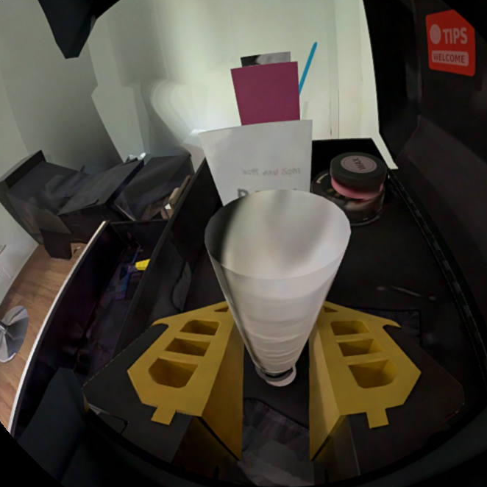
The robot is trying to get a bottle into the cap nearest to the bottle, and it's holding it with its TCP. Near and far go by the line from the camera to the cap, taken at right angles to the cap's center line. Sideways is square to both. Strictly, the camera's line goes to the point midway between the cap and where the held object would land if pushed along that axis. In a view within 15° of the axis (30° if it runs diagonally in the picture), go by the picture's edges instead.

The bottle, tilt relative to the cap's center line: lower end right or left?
left
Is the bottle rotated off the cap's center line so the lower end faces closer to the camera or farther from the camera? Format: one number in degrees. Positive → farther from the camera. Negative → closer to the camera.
3
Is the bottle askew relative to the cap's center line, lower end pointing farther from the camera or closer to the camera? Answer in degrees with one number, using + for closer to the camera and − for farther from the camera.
-3
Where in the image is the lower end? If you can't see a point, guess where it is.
[274, 362]
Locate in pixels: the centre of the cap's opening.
[274, 363]
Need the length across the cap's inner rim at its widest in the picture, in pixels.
32 px
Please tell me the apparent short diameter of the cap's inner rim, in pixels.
29 px
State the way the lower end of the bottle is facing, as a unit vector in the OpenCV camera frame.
[-0.03, 0.78, 0.62]
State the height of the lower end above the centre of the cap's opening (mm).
3.6 mm
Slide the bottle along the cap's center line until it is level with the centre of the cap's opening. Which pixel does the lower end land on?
[274, 363]
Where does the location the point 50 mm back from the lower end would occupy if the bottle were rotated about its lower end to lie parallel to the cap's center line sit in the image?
[258, 329]
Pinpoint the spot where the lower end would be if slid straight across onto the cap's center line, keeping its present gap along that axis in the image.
[274, 361]
